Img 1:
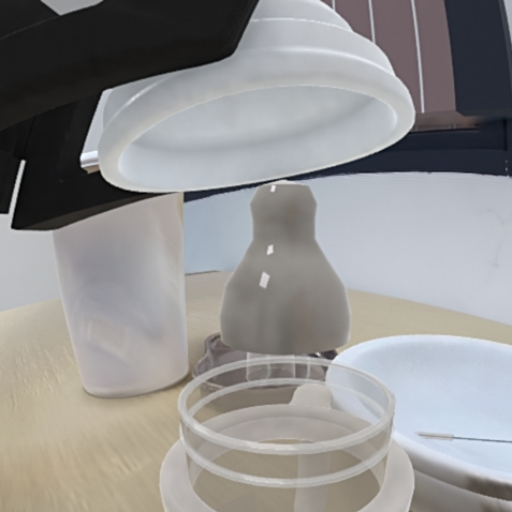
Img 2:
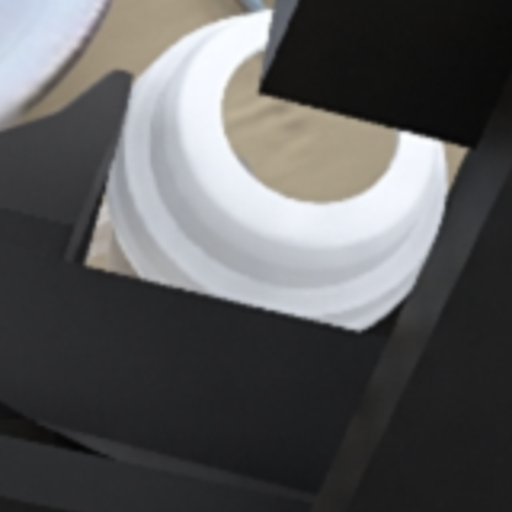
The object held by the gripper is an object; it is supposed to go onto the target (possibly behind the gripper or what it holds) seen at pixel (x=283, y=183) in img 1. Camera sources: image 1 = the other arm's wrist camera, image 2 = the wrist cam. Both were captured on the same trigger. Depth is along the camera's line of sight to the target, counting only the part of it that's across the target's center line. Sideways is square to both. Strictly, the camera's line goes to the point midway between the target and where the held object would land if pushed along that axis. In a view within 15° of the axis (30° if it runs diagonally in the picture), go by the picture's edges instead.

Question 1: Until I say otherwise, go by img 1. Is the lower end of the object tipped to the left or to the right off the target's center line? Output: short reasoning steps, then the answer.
Lower end at (259, 149)
20 mm back along its center line: (238, 55)
If it were straight, that would be at (257, 49)
The difference has a component of 19.2 px to the left
At about 5.87 px/mm, that's 19.2 / 5.87 = 3.3 mm
Its upper end leans asin(3.3 / 20) = 9° that way, so its lower end points to the right
Answer: Right

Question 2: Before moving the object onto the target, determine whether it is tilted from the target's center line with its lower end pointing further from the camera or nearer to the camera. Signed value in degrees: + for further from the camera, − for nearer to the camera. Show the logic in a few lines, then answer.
Lower end at (259, 149)
20 mm back along its center line: (238, 55)
If it were straight, that would be at (257, 49)
The difference has a component of 4.1 px further from the camera
At about 2.31 px/mm, that's 4.1 / 2.31 = 1.8 mm
Its upper end leans asin(1.8 / 20) = 5° that way, so its lower end points nearer to the camera
Answer: -5

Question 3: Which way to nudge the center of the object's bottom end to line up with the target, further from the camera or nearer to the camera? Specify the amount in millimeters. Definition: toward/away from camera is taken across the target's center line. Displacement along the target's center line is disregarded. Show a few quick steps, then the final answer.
Img 1: lower end at (259, 149), target at (283, 183)
Img 2: lower end at (273, 185), target at (228, 174)
Let g be the gap along the axis, d the offset away from img 1's camera, and s the offset to the right in img 1
s ≈ -4.0 mm
In img 1 it looks 6.1 mm out along the axis: 0.99 g - 0.13 d = 6.1
In img 2 it looks 6.8 mm across the axis (right is positive): -0.93 d - 0.36 s = 6.8
Solving: g = 5.4 mm, d = -5.8 mm
Answer: Further, 5.8 mm

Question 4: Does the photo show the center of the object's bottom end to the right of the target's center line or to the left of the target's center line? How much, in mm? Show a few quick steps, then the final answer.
Lower end at (259, 149), target at (283, 183)
Gap along the axis ≈ 5.4 mm
Pushed straight on, it lands at (260, 179)
Its miss has a component of 23.2 px to the left
Scale that way ≈ 5.81 px/mm
Offset = 23.2 / 5.81 = 4.0 mm
Answer: Left, 4.0 mm
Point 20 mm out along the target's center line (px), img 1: (281, 85)
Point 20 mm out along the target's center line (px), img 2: (269, 101)
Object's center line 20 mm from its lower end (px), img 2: (305, 129)
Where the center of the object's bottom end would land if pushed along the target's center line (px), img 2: (262, 203)

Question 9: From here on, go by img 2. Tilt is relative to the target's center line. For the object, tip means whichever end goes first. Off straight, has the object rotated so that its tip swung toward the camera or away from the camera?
Away from the camera

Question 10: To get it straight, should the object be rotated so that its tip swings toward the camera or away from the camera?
Toward the camera
